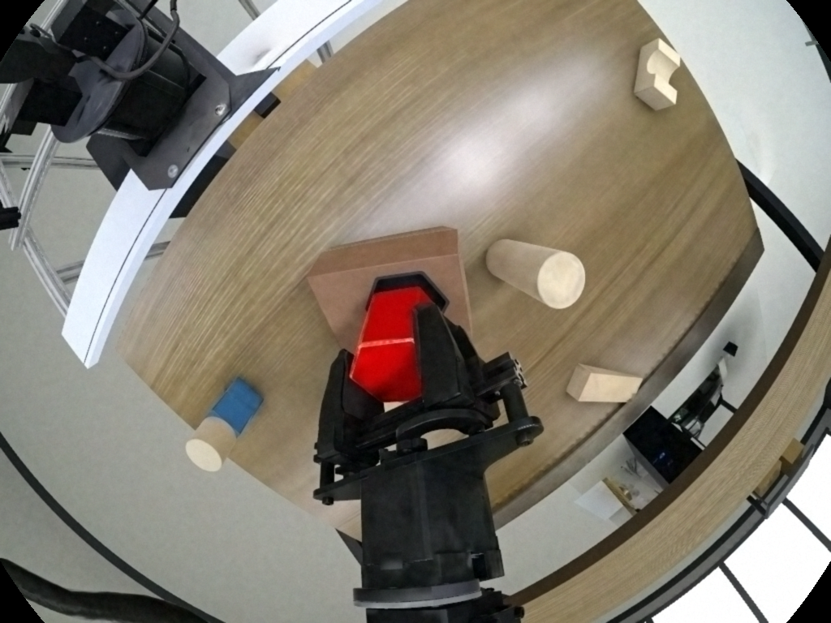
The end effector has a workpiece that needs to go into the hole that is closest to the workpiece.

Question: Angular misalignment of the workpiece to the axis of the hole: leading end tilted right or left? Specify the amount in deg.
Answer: left, 1°
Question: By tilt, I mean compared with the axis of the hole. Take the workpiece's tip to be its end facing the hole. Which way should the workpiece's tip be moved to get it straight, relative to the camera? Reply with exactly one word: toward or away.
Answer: toward
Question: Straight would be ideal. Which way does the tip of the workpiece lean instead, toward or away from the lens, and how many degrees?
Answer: Away from the lens, 5°
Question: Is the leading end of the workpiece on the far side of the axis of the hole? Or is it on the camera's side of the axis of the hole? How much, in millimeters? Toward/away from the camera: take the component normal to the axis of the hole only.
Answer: camera's side, 2.3 mm
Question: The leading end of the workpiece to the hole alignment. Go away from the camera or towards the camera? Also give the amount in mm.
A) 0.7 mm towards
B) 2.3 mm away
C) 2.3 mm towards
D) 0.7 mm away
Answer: B
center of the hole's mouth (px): (406,305)
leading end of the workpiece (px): (403,319)
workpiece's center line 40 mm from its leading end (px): (394,375)
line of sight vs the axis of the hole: 39°
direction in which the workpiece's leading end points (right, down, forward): [0.07, -0.57, 0.82]
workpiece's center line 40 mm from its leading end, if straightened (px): (392,379)
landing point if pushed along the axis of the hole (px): (406,302)
